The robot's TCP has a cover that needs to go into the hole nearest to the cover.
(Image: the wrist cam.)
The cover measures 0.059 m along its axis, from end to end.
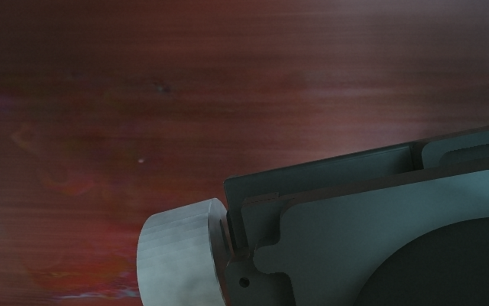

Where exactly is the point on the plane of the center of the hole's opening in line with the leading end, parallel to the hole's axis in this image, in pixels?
[226, 243]
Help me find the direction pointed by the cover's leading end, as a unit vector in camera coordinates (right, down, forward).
[-0.98, 0.22, -0.04]
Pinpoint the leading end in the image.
[231, 241]
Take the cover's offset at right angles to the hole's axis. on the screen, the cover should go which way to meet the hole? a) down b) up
a
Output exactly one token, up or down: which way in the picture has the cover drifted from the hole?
up
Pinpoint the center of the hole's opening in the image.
[229, 254]
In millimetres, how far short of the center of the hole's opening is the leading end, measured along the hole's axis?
2.8 mm
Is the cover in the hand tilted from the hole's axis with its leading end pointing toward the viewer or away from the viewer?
toward
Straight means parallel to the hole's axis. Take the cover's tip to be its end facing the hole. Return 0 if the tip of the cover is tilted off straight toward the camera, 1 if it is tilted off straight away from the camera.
0
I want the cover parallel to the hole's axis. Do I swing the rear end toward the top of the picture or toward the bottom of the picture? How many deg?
up, 1 degree
